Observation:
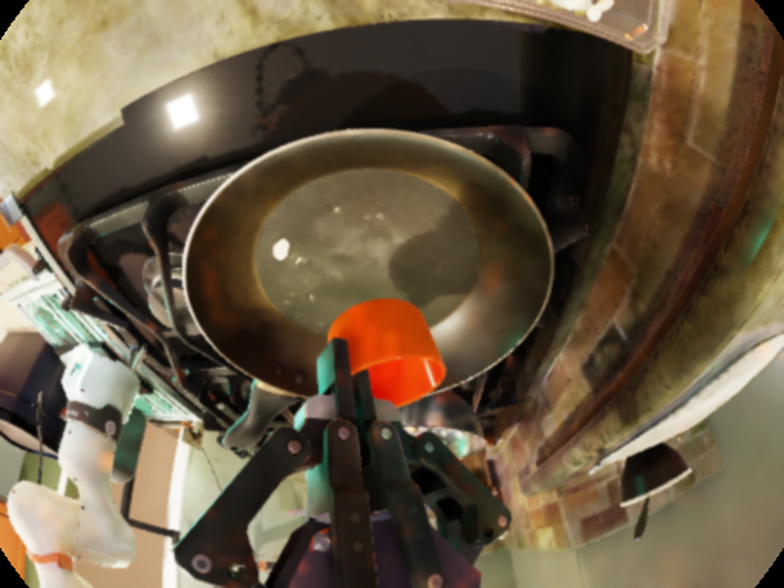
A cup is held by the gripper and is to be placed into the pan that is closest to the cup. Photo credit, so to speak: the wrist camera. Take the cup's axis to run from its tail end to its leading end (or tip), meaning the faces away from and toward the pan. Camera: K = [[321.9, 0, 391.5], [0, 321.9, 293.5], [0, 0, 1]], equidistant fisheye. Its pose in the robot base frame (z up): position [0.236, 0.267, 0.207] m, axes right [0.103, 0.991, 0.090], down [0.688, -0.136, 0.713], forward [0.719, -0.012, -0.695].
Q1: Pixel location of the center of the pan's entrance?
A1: (369, 322)
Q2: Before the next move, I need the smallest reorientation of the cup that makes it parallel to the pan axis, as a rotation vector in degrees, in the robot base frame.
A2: [8, -3, 0]
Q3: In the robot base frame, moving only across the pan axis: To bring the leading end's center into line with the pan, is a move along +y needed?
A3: No
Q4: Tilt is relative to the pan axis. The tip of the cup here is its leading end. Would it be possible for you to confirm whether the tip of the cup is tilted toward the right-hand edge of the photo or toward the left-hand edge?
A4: It is tilted toward the left-hand edge.
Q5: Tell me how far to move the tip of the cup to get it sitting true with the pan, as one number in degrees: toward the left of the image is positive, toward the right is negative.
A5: -9°
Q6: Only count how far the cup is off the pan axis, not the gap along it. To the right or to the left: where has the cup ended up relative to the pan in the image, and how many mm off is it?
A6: To the right, 3 mm
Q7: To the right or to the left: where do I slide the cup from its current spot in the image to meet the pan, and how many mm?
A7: To the left, 3 mm
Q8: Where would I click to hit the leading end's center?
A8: (375, 328)
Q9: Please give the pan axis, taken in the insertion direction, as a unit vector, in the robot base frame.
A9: [0.00, 0.00, -1.00]
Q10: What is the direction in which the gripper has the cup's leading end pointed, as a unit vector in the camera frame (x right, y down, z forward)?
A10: [-0.24, -0.72, 0.65]
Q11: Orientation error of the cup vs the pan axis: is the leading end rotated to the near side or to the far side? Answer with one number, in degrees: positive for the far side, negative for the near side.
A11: -2
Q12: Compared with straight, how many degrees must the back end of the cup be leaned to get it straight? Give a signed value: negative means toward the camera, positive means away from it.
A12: -2°
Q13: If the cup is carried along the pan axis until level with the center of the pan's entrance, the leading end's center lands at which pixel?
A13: (375, 321)
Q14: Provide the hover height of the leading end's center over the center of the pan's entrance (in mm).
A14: 5
